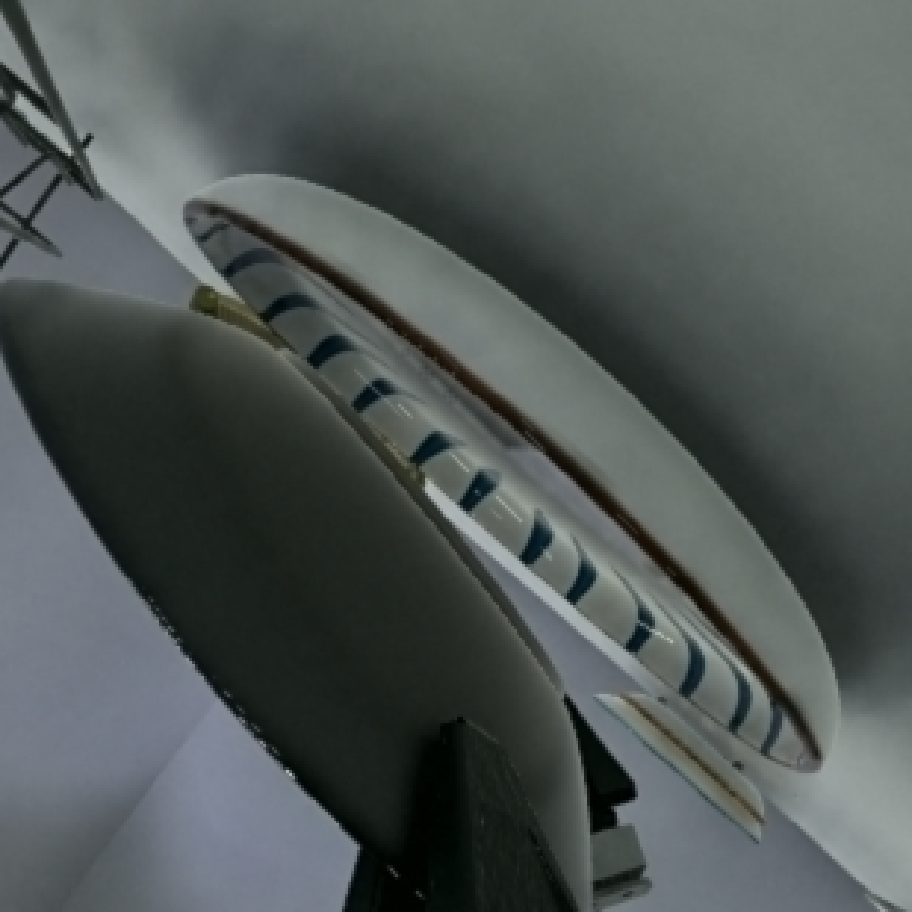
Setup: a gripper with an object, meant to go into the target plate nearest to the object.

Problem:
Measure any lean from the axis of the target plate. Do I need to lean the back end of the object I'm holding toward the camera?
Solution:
No.
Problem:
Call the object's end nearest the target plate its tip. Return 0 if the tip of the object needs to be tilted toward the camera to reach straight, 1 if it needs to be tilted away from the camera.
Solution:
0
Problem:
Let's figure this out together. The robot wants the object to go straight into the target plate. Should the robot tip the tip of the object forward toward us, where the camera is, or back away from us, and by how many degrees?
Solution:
Forward toward us, 3.7 degrees.
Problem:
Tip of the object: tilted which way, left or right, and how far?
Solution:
9.1° to the right
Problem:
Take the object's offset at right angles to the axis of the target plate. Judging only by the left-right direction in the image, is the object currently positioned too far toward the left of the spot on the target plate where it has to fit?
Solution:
Yes
